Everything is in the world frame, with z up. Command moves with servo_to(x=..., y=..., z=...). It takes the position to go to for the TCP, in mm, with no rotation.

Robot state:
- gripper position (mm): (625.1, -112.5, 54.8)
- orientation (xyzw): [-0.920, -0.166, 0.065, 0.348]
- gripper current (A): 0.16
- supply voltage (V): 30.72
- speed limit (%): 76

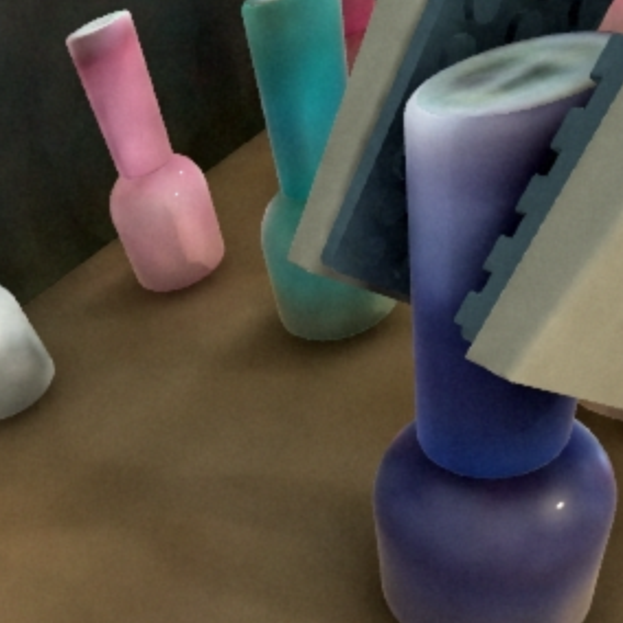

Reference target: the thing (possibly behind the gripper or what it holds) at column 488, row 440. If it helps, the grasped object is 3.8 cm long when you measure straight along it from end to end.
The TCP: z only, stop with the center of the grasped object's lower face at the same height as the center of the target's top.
servo_to(x=625.1, y=-112.5, z=53.9)
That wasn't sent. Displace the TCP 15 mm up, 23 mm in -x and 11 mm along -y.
servo_to(x=602.1, y=-123.5, z=69.8)
